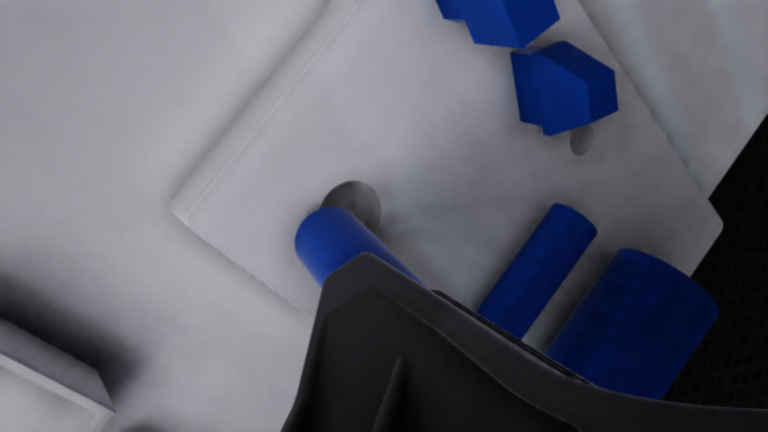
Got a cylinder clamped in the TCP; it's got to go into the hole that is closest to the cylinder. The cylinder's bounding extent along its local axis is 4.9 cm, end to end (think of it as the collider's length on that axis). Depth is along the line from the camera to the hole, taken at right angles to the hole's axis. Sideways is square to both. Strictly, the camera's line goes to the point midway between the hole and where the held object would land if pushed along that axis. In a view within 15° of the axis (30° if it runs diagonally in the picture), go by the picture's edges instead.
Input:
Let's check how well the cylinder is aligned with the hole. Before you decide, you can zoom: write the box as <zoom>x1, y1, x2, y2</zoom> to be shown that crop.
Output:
<zoom>240, 130, 430, 320</zoom>
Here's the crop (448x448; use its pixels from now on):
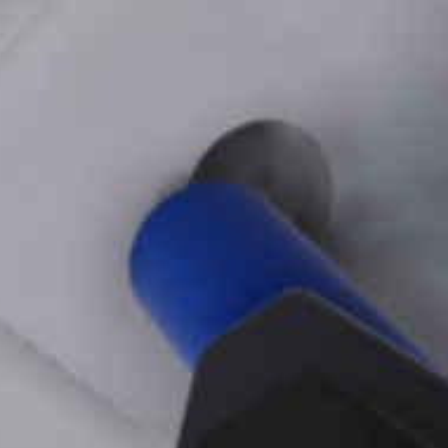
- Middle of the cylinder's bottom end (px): (206, 256)
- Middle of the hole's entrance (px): (261, 203)
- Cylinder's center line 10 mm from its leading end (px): (243, 297)
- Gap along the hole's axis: 3.7 mm
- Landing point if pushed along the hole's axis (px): (189, 245)
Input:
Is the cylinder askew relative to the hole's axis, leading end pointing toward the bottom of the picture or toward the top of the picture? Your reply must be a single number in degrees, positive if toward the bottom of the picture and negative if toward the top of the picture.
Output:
-8
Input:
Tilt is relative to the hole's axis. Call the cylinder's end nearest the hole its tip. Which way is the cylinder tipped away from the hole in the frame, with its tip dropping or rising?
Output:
rising
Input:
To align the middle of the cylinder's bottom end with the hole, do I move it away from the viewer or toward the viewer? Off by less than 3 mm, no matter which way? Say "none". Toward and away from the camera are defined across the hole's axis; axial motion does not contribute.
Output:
Away
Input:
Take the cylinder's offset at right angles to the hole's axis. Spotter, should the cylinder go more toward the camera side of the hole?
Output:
No
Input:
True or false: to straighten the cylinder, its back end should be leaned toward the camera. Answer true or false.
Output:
false
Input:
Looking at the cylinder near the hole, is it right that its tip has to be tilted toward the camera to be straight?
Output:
Yes
